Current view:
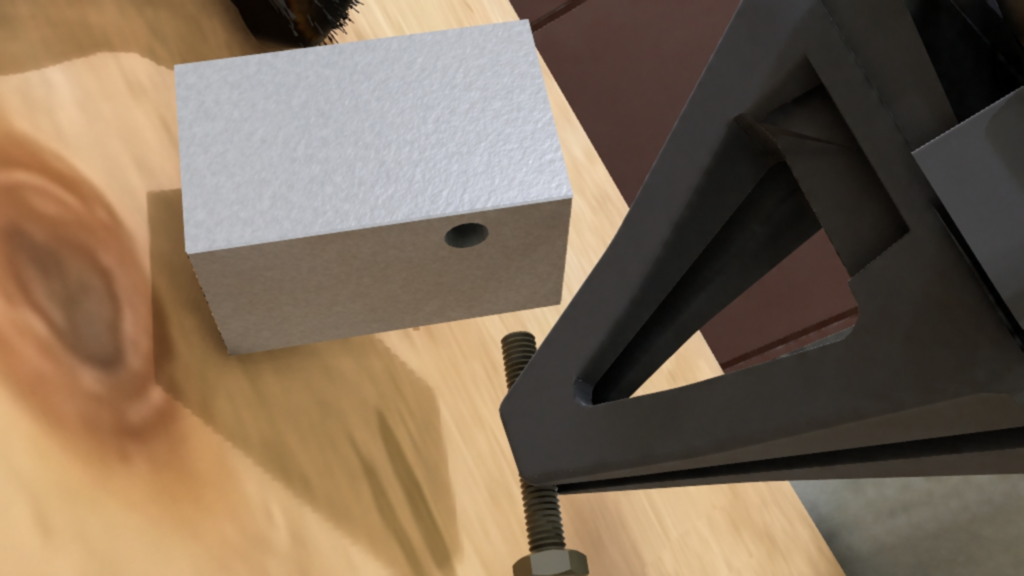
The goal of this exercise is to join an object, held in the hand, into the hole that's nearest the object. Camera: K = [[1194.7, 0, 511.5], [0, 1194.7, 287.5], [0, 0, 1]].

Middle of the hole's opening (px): [466, 235]
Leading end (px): [517, 337]
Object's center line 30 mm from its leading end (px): [542, 512]
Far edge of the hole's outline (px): [469, 247]
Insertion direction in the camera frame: [-0.18, -0.86, 0.48]
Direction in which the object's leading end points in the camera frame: [-0.13, -0.89, 0.44]
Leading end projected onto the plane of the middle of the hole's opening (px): [494, 230]
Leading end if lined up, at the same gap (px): [487, 343]

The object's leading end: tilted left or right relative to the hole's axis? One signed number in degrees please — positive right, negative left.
4

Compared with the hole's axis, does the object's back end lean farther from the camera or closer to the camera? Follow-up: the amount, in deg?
Farther, 3°

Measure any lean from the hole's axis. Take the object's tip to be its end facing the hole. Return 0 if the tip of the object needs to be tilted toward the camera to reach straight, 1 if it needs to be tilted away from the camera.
1

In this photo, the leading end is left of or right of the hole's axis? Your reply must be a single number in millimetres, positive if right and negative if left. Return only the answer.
5.0

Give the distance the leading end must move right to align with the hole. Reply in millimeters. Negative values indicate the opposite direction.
-5.0
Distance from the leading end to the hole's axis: 5.0 mm
